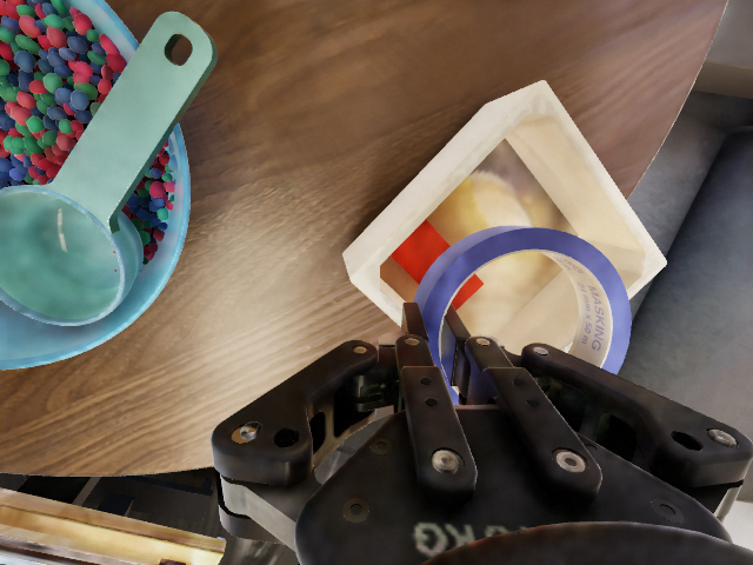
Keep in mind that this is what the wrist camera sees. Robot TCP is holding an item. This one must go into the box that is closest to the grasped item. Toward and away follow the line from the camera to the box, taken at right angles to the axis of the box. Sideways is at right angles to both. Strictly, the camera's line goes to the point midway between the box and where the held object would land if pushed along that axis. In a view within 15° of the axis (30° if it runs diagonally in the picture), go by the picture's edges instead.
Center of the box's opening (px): (520, 271)
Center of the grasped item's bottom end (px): (505, 322)
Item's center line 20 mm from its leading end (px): (523, 336)
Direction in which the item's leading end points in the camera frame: [-0.07, -0.20, 0.98]
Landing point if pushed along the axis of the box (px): (490, 311)

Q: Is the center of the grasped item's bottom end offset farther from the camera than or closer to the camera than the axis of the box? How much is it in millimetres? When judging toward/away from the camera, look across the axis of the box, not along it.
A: Closer, 1 mm

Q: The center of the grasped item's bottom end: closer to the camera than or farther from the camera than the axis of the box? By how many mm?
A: Closer, 1 mm

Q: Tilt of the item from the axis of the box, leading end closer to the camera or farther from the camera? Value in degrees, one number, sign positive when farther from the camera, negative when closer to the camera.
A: 6.8

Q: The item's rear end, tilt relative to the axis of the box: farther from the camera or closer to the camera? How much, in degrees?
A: Closer, 6.8°

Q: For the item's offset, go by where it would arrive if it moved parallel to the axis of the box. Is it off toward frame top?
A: No

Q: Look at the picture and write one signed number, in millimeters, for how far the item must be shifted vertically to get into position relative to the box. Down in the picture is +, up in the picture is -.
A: -27 mm

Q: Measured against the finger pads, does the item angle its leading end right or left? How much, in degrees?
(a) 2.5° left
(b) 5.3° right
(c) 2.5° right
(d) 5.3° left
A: a
